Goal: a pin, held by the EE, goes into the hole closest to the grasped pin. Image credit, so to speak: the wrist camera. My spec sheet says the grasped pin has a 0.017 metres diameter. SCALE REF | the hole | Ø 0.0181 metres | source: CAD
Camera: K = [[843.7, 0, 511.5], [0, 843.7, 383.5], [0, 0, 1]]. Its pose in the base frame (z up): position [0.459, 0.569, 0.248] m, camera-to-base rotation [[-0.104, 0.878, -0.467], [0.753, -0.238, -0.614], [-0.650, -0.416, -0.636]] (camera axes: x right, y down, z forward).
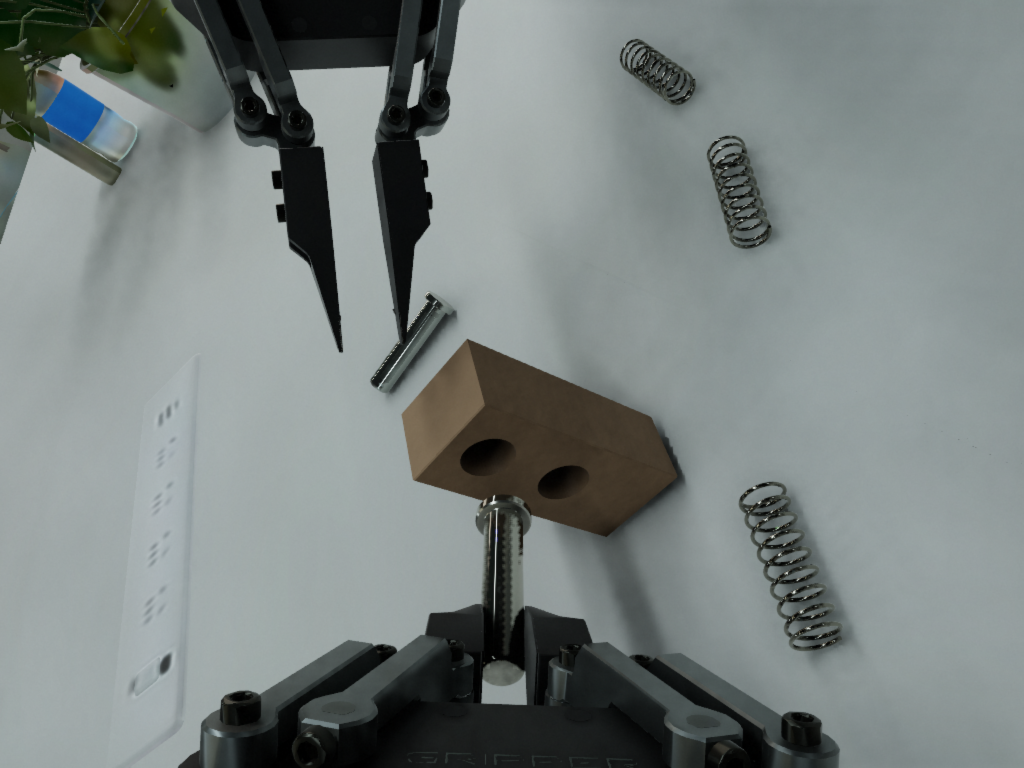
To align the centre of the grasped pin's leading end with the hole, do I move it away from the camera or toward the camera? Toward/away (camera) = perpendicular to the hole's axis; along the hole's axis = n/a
Toward
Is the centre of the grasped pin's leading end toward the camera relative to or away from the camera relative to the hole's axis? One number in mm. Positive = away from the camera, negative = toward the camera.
5.2
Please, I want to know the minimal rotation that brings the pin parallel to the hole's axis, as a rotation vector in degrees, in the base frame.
[-7, 16, 0]
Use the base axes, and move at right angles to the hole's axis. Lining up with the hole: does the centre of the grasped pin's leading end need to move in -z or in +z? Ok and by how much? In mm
+z, 4.5 mm
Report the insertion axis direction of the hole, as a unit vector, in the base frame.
[-0.91, -0.41, 0.00]
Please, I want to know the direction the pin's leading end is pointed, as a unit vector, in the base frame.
[-0.87, -0.38, -0.31]
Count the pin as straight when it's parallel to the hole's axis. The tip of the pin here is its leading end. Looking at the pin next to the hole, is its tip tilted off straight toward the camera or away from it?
Its tip is tilted off away from the camera.
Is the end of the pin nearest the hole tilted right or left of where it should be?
right
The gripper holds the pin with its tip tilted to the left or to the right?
The tip is tilted to the right.
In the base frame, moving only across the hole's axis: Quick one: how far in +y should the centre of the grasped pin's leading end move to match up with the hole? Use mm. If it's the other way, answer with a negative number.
2.5
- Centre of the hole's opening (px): (488, 457)
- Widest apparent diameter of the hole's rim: 57 px
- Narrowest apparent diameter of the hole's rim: 35 px
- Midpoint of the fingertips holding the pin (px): (502, 614)
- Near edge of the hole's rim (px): (483, 440)
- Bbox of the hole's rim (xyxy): [460, 438, 516, 476]
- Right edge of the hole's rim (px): (515, 450)
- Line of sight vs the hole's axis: 51.7 deg
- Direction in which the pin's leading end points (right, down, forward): [0.00, -0.55, 0.84]
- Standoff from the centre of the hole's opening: 18.7 mm
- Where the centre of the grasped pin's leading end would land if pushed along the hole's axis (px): (491, 467)
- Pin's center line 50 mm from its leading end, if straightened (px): (542, 666)
